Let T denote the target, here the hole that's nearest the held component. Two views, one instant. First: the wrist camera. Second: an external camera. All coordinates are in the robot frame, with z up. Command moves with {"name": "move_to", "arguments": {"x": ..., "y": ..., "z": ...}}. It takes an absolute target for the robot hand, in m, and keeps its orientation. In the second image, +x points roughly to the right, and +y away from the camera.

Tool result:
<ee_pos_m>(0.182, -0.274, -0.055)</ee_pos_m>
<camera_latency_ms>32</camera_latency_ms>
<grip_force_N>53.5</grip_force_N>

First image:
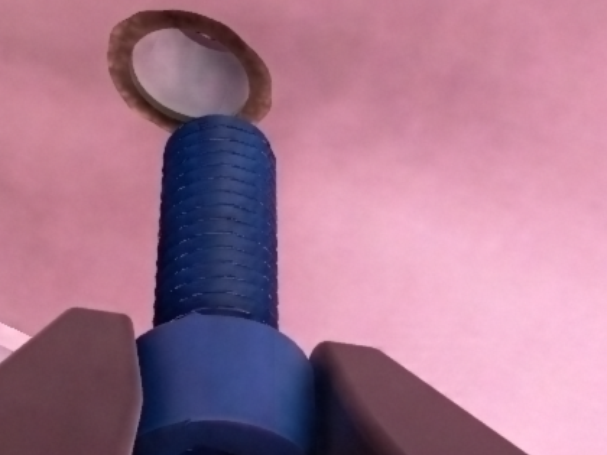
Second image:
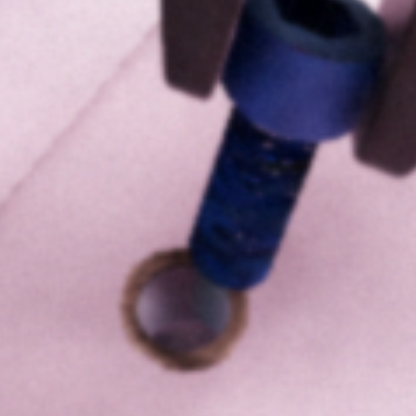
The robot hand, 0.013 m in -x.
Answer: {"name": "move_to", "arguments": {"x": 0.169, "y": -0.274, "z": -0.055}}
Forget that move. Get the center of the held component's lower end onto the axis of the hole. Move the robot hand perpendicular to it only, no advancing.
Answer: {"name": "move_to", "arguments": {"x": 0.178, "y": -0.273, "z": -0.055}}
